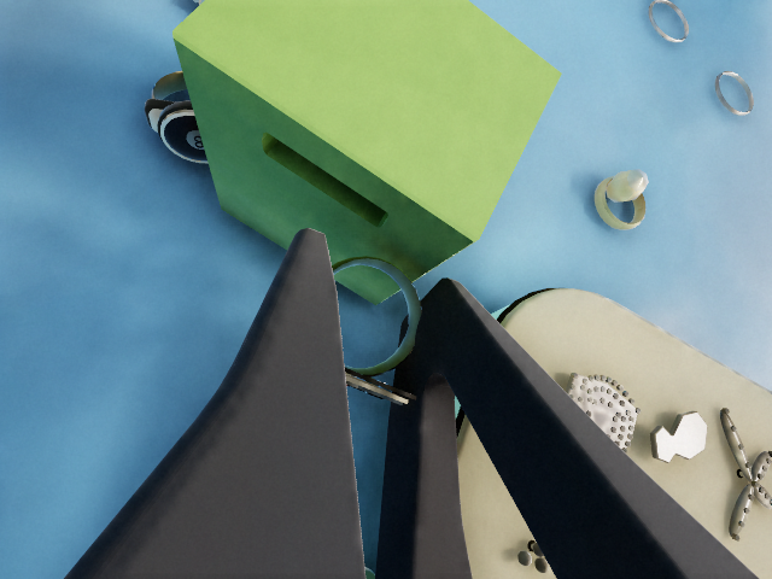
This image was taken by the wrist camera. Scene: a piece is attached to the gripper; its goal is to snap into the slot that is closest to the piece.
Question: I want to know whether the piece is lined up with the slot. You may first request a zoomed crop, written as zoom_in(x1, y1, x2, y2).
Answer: zoom_in(140, 30, 540, 430)
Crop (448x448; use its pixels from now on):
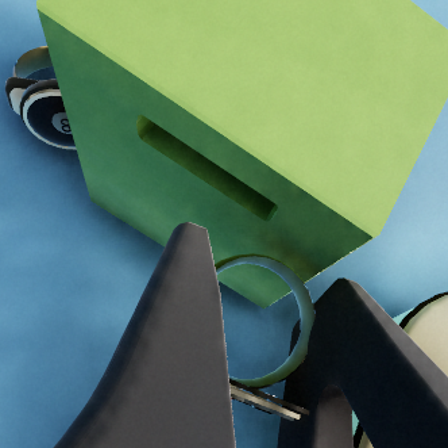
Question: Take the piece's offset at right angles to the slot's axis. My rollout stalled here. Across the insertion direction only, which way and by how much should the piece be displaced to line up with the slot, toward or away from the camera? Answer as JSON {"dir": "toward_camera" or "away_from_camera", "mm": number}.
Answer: {"dir": "toward_camera", "mm": 9.2}
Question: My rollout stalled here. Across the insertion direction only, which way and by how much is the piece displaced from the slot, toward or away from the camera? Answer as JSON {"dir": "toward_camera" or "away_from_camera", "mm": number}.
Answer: {"dir": "away_from_camera", "mm": 9.2}
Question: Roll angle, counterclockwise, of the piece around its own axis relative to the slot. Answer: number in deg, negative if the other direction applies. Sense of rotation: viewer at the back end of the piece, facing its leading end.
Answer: -8
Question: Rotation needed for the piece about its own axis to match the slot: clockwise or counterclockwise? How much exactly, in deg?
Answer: Counterclockwise, 8°
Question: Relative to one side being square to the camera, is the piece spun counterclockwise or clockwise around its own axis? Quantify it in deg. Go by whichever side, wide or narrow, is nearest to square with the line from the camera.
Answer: Clockwise, 17°
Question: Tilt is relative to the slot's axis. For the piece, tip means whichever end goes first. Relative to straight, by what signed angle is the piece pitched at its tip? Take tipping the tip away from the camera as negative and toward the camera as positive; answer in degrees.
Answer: +5°
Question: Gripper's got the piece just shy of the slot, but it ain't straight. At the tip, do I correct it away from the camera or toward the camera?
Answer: Away
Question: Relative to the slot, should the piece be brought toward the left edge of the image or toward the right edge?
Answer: It should be brought toward the left edge.
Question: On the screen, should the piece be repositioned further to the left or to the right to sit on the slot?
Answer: It should be repositioned further to the left.
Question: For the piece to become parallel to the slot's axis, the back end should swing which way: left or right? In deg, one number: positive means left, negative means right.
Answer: +8
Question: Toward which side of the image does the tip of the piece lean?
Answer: Left
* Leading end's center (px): [276, 260]
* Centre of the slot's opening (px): [207, 171]
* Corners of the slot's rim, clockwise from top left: [135, 110], [281, 208], [269, 224], [136, 136]
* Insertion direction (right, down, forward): [0.47, -0.82, 0.32]
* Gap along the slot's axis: 1.3 mm
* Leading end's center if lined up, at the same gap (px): [202, 179]
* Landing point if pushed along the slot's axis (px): [280, 253]
